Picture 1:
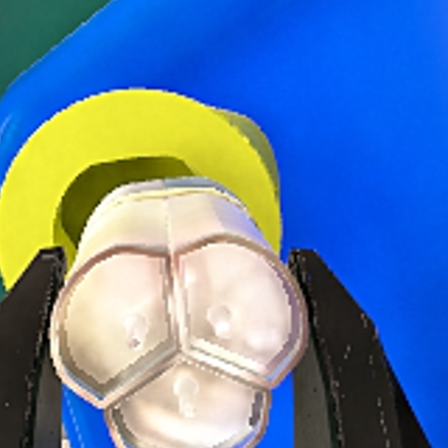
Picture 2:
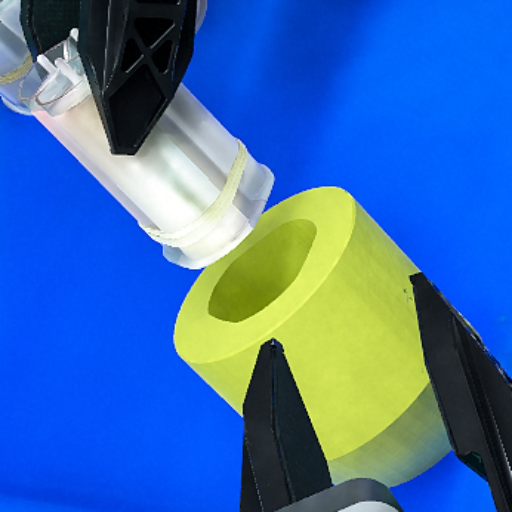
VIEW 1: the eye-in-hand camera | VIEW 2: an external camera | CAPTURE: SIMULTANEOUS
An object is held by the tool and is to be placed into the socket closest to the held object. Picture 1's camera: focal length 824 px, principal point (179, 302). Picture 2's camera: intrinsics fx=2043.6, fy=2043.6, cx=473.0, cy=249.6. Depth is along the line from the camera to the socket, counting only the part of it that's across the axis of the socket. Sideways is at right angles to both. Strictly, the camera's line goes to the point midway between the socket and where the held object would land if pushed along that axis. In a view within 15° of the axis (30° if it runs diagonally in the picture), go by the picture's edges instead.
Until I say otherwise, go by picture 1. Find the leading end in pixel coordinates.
(171, 263)

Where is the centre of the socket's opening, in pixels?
(140, 237)

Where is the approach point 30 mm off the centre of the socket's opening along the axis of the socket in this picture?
(148, 262)

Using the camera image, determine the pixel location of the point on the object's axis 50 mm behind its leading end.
(178, 325)

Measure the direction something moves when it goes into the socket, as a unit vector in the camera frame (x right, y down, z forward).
[-0.10, -0.24, 0.97]

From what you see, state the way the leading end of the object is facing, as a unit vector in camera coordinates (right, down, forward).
[-0.03, -0.23, 0.97]

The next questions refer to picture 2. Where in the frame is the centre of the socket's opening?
(262, 271)

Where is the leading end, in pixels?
(220, 218)

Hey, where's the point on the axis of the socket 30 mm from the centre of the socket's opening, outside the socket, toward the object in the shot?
(192, 199)

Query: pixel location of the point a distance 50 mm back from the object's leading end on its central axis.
(102, 96)

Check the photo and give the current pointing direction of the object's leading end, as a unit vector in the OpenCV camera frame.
[0.56, 0.64, 0.52]

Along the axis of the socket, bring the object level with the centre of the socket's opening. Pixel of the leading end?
(261, 260)

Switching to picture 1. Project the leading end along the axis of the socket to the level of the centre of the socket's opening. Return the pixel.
(165, 248)

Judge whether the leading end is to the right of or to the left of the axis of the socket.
Right

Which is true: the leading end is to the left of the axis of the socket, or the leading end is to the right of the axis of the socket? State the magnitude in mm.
Right, 5.6 mm

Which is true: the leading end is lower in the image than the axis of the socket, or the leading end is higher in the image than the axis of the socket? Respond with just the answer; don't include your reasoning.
Lower

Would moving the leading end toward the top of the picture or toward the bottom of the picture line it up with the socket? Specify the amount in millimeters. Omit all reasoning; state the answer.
Up, 2.7 mm

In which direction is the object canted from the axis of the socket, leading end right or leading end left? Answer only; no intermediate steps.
Right

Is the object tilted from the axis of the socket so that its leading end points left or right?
Right

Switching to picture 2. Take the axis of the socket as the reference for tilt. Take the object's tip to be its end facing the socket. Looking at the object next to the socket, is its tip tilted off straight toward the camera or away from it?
Its tip is tilted off away from the camera.

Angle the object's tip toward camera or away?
toward
